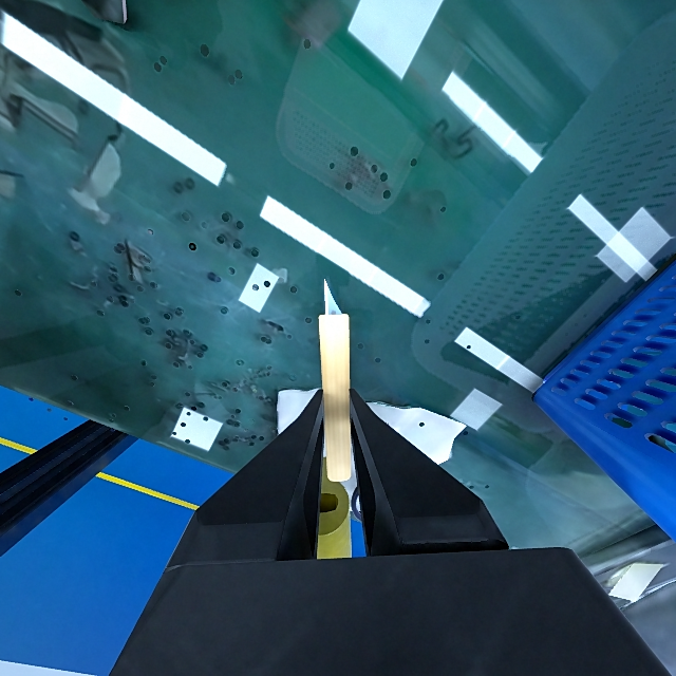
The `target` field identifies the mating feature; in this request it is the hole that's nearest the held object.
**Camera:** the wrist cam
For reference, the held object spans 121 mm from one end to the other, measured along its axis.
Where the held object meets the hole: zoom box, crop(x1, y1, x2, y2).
crop(270, 410, 440, 580)
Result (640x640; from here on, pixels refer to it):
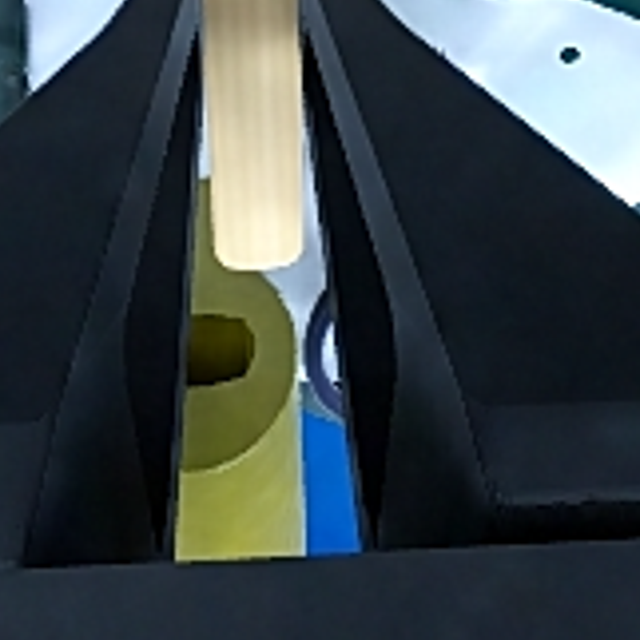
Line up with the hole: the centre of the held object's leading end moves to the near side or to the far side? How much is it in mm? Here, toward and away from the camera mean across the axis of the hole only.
far side, 3.6 mm
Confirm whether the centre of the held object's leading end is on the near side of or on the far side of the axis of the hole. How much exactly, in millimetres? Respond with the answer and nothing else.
near side, 3.6 mm
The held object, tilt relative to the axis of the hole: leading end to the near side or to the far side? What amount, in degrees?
near side, 5°
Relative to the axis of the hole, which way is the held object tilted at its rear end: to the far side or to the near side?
far side
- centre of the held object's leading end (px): (259, 255)
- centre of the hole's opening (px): (199, 349)
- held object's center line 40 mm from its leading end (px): (252, 48)
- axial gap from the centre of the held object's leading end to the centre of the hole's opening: 26.1 mm
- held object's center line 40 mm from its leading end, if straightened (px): (246, 64)
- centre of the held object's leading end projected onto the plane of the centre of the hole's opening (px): (265, 360)
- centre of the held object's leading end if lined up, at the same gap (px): (188, 245)
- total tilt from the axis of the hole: 5°
